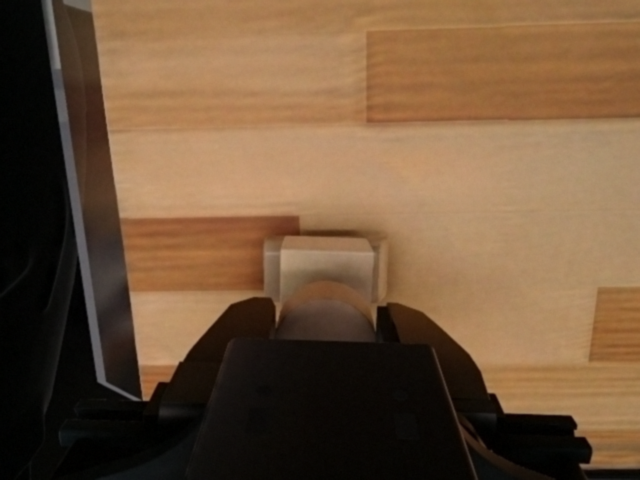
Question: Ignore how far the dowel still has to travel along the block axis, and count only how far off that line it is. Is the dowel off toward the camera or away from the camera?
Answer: away from the camera
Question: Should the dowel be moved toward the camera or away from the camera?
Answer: toward the camera
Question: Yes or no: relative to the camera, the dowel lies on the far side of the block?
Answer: Yes
